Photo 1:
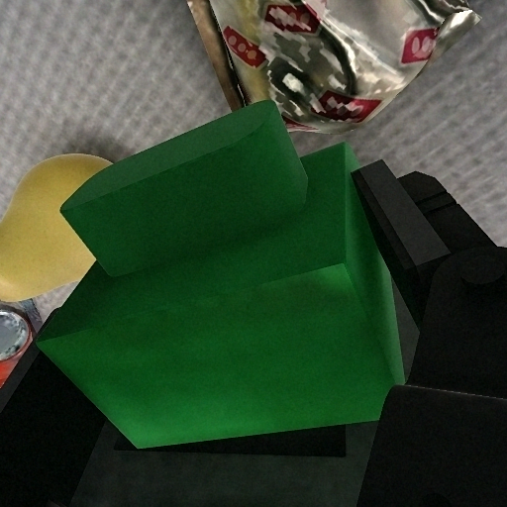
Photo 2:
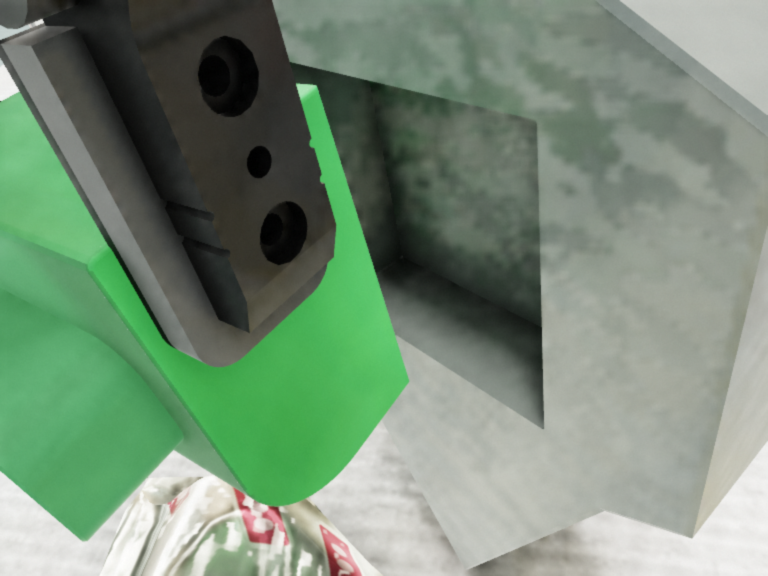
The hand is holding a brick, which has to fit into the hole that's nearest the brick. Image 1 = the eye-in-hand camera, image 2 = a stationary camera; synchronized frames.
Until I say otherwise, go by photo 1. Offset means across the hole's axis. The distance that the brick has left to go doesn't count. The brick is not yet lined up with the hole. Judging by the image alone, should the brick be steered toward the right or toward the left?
Toward the left
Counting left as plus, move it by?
11.9 mm
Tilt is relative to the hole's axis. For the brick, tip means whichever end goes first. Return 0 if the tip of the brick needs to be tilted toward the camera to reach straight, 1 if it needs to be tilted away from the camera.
1
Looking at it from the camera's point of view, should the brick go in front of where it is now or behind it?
behind
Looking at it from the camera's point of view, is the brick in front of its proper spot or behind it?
front
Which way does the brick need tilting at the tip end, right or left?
Left
